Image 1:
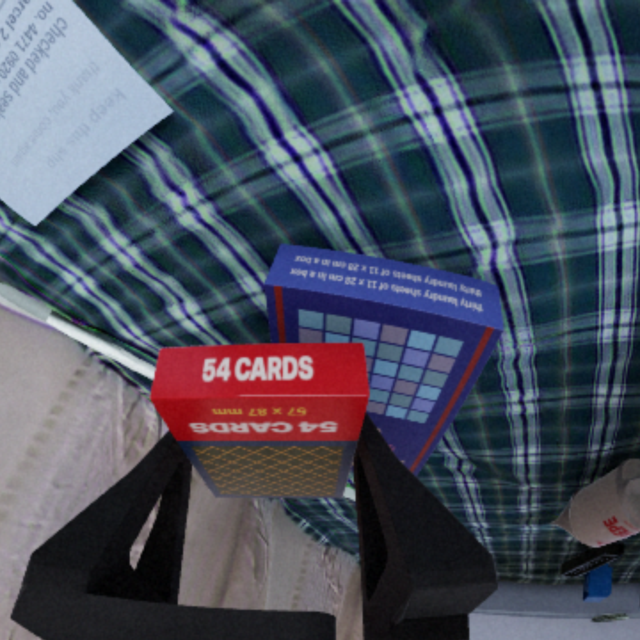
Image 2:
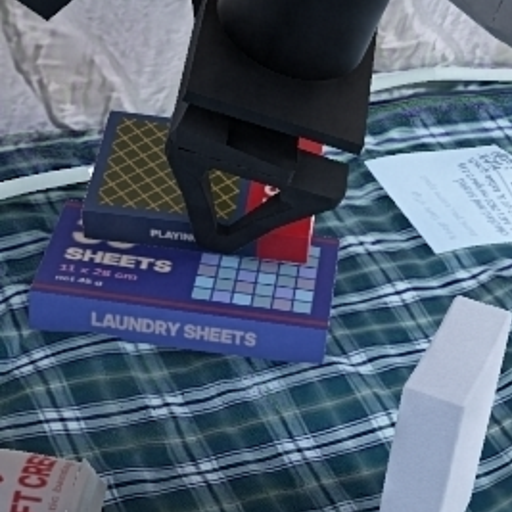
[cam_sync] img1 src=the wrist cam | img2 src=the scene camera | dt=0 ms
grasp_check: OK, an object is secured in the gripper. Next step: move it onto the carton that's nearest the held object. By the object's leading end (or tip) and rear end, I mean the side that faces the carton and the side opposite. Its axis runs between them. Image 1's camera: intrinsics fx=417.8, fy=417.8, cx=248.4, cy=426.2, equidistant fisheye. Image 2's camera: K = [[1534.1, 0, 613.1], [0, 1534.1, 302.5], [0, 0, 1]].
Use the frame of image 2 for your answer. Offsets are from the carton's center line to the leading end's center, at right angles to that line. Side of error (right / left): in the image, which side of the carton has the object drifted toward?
Right

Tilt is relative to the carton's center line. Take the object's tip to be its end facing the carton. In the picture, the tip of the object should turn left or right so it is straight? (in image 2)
left

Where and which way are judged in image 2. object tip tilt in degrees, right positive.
3.0

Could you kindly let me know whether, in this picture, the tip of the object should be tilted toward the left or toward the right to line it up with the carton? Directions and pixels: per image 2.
The tip should be tilted toward the left.

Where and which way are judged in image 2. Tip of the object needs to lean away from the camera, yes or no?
No

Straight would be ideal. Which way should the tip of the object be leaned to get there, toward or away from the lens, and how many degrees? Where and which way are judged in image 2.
Toward the lens, 13.4°

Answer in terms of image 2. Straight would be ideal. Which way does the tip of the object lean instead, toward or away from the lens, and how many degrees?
Away from the lens, 13.4°

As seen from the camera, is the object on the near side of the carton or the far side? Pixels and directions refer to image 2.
far
